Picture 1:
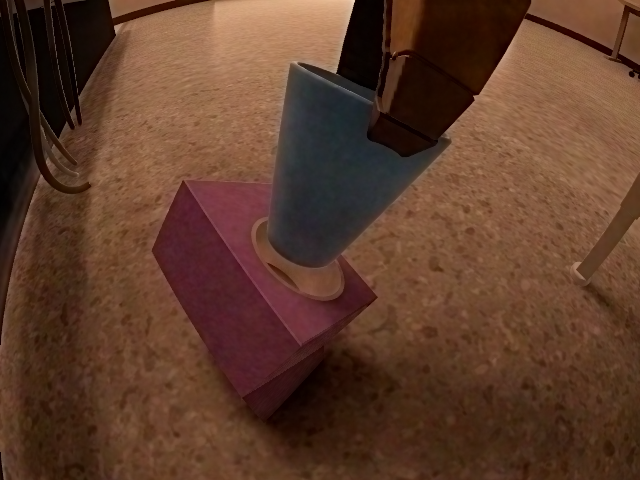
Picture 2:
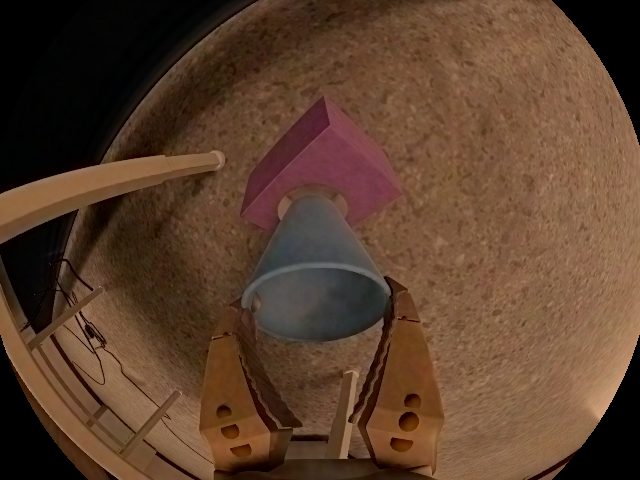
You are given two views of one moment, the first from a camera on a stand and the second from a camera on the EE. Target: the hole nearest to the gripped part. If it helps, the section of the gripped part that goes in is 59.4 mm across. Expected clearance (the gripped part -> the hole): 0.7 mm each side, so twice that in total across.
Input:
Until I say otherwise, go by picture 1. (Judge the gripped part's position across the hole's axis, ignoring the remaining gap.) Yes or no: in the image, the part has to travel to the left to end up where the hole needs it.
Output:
No
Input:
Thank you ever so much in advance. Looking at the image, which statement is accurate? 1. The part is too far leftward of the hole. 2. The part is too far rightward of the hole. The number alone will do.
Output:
1
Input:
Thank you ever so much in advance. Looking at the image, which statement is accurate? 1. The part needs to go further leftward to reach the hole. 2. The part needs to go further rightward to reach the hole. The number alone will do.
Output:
2
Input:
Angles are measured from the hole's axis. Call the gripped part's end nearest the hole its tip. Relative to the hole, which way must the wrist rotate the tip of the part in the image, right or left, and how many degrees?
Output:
Left, 11 degrees
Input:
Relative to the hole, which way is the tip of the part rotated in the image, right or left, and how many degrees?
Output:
Right, 11 degrees
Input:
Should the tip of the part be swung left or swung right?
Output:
It should be swung left.
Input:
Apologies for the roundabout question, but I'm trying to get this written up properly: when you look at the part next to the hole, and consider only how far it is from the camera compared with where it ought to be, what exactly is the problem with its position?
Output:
It's too close to the camera
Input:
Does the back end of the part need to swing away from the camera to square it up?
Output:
Yes
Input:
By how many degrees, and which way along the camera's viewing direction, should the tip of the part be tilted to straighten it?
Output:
5° toward the camera
